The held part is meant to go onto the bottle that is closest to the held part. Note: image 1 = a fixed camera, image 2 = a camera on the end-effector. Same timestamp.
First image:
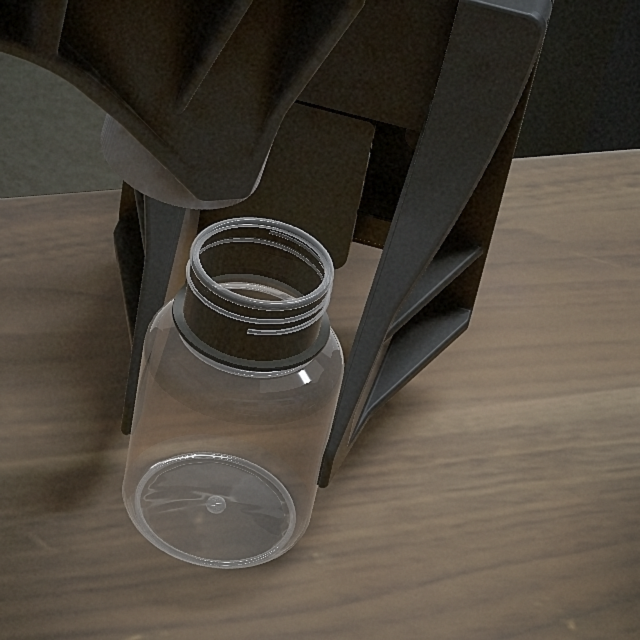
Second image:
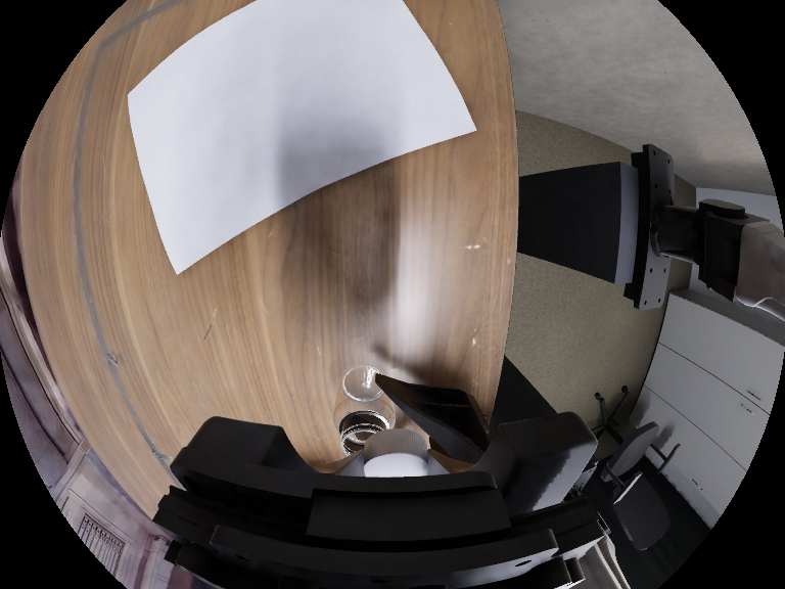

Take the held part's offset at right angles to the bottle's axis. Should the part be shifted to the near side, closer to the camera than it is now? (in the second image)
No

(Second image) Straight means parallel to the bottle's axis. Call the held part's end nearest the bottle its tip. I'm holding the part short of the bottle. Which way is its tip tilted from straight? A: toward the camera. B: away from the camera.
A

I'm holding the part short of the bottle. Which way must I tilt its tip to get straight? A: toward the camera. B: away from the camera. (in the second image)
B
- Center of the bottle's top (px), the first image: (262, 259)
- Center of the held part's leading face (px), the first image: (181, 155)
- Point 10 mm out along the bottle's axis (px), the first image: (270, 223)
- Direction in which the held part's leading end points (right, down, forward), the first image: [-0.28, 0.73, 0.63]
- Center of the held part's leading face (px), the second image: (397, 447)
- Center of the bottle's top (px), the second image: (364, 446)
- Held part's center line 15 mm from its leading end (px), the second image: (397, 467)
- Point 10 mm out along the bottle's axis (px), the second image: (365, 457)
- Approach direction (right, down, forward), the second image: [-0.09, -0.28, 0.96]
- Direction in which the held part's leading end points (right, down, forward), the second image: [-0.01, -0.36, 0.93]
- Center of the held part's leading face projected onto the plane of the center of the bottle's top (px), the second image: (394, 429)
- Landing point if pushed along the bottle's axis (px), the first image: (172, 211)

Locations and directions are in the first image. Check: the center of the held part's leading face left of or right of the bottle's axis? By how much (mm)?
Left, 22.2 mm

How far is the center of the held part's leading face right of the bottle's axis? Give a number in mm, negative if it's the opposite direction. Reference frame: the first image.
-22.2
